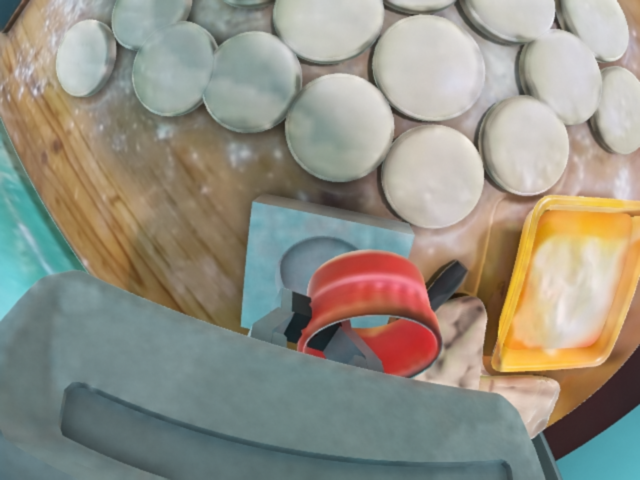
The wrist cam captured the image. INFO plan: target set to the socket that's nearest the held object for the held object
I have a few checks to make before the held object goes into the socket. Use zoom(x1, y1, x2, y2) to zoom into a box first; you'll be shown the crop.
zoom(260, 60, 600, 400)
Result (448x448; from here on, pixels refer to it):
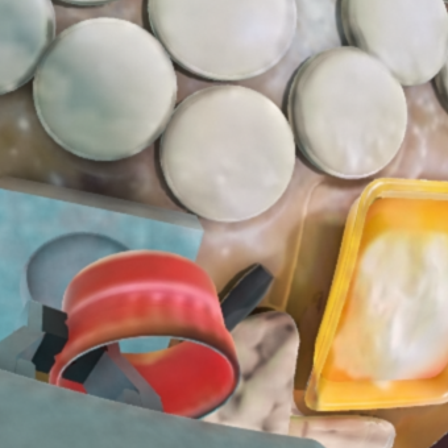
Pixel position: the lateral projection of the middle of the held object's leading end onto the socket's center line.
[74, 337]
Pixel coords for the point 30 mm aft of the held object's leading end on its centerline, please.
[144, 368]
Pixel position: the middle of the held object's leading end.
[140, 308]
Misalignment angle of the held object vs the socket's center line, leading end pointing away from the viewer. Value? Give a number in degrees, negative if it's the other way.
-18
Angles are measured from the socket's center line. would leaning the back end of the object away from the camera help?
no
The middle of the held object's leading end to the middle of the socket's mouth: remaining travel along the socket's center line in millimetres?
41.9 mm
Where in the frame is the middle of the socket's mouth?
[84, 294]
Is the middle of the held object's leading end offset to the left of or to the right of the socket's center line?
Right
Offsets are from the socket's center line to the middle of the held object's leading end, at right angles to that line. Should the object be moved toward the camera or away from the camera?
away from the camera
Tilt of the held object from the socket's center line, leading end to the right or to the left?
Left
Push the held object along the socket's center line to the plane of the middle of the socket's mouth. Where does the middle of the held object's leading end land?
[138, 268]
